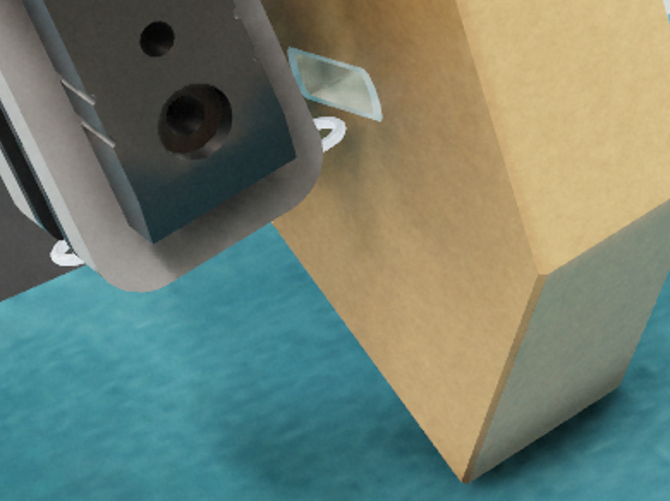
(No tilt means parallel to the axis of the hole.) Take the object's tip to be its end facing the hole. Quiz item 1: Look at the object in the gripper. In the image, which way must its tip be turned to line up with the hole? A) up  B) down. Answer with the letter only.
A
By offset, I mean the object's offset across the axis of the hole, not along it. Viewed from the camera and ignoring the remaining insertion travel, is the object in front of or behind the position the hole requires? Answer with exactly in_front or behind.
behind
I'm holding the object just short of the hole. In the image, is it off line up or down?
down
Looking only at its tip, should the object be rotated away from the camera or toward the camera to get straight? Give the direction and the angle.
Away from the camera, 10°
